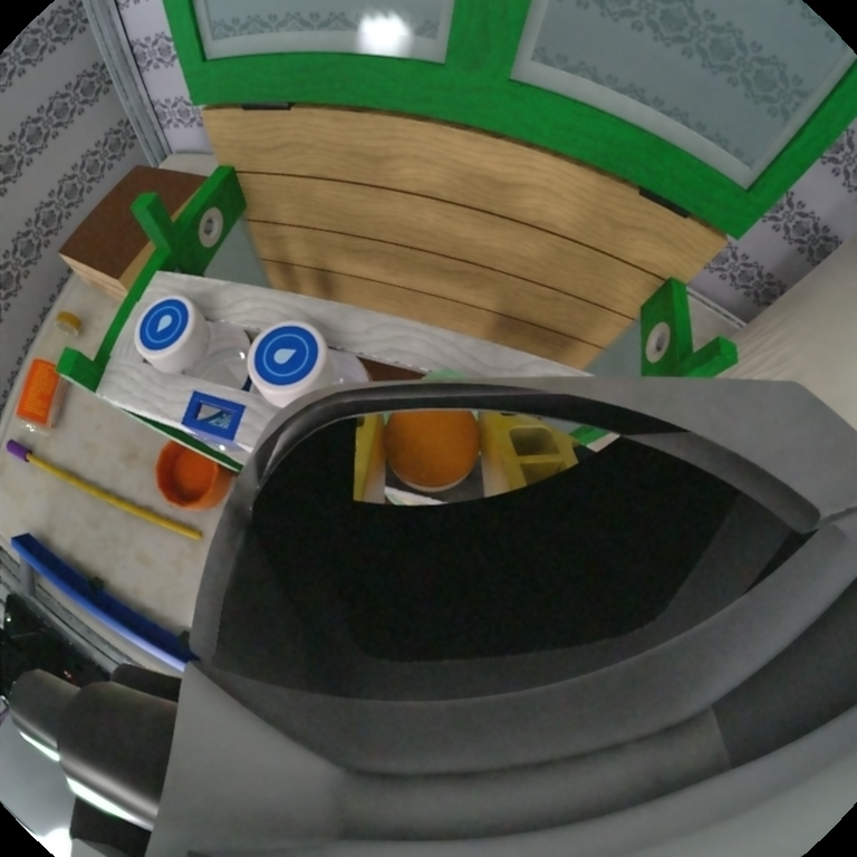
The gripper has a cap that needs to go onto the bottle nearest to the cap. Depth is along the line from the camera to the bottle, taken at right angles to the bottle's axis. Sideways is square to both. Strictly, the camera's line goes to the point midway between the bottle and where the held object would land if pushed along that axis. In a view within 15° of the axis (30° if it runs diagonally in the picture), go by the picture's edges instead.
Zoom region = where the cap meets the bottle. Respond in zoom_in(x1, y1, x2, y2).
zoom_in(270, 320, 530, 580)
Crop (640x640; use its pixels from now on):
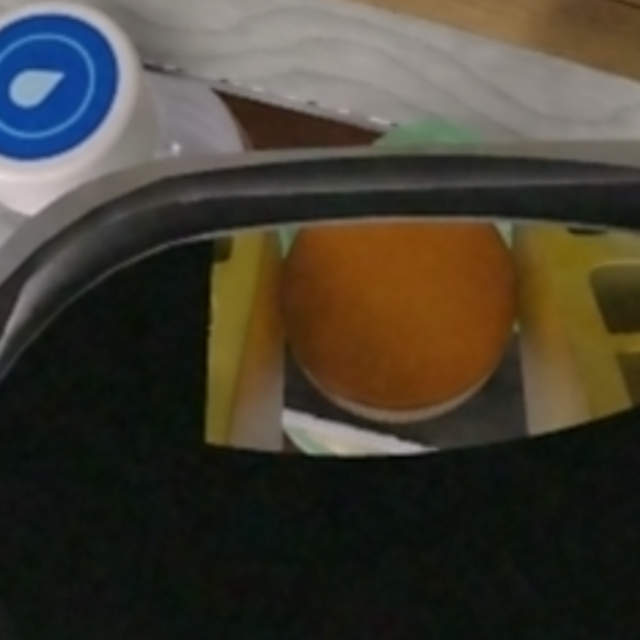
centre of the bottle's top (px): [437, 200]
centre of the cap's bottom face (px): [398, 309]
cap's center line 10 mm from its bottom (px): [398, 293]
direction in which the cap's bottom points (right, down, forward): [0.00, 0.23, 0.97]
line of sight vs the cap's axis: 11 degrees
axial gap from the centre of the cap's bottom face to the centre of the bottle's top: 3.4 mm
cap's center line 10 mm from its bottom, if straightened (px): [406, 290]
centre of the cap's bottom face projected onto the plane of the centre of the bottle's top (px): [395, 314]
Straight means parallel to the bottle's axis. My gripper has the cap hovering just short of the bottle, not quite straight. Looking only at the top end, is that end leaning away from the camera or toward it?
Toward the camera.
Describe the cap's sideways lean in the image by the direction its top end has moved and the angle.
Left, 4°
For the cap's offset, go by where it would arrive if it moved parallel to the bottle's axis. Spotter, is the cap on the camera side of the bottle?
Yes
